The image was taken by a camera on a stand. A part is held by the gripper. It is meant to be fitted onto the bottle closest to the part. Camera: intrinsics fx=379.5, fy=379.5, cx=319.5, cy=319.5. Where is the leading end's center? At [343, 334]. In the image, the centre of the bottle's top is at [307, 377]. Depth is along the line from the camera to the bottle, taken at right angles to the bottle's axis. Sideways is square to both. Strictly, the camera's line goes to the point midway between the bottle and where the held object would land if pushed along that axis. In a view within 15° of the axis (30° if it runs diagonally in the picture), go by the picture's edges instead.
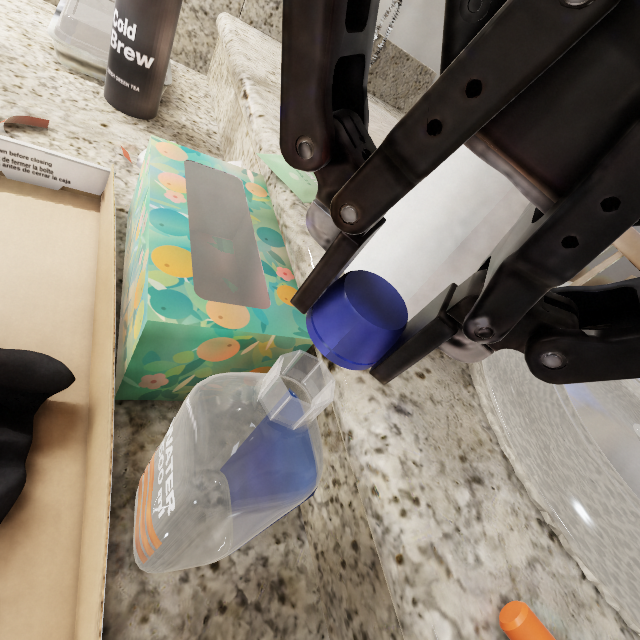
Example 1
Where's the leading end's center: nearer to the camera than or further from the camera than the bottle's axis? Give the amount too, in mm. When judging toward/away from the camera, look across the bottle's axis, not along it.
further, 10.1 mm
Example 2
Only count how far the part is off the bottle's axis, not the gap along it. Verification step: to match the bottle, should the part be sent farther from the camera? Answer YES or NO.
NO
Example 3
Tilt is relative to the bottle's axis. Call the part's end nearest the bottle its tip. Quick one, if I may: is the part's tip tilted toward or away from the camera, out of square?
Away
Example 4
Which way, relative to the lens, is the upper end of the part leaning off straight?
Toward the lens
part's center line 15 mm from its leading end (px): [365, 310]
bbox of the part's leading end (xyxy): [304, 300, 379, 371]
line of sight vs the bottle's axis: 43.8 degrees
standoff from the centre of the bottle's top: 19.4 mm
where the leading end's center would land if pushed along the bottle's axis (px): [318, 363]
